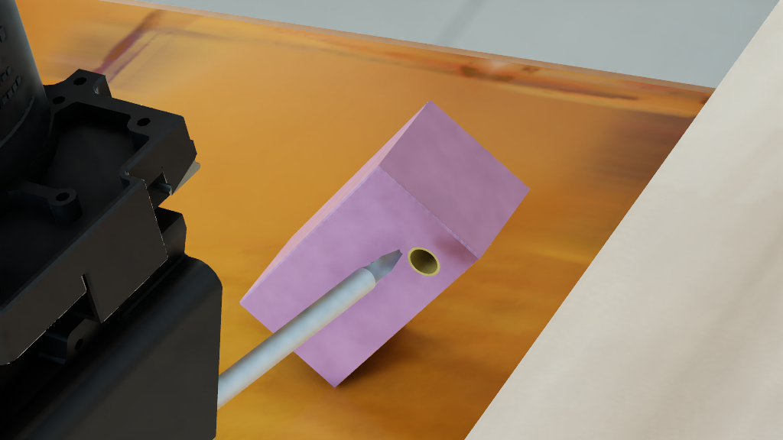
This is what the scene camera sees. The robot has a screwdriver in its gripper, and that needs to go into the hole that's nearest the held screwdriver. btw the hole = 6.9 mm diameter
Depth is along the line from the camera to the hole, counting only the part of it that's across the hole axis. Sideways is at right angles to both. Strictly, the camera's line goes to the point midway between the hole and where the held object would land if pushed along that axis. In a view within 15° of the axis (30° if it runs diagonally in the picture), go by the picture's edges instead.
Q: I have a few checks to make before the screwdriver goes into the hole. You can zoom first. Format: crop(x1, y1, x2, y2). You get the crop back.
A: crop(310, 190, 500, 380)
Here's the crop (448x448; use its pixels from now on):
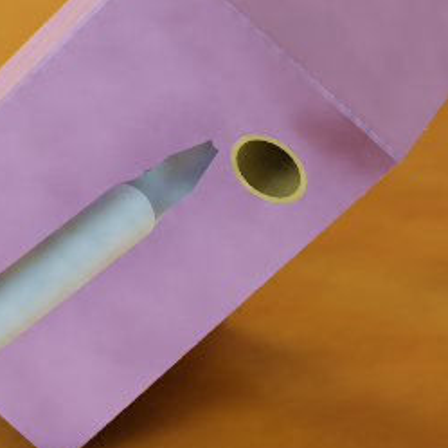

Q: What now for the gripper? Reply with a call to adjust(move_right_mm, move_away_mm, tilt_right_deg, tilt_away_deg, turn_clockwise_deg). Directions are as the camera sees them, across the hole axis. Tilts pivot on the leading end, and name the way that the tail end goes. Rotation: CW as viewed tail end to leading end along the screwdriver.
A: adjust(5.6, 6.2, 11, 1, 0)

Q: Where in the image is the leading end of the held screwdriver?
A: (211, 147)

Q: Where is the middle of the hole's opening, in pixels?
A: (268, 169)

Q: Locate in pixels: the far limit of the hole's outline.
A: (253, 188)

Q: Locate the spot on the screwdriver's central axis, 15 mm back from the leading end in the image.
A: (118, 219)

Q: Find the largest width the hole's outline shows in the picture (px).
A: 72

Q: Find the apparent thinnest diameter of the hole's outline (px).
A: 48

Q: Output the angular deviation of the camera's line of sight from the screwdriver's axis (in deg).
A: 47.3

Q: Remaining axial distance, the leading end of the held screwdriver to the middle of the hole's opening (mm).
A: 8.0 mm

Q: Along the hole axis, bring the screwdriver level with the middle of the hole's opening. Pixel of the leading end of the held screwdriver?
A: (248, 98)

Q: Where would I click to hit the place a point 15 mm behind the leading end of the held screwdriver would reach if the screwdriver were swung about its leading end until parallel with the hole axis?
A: (140, 241)
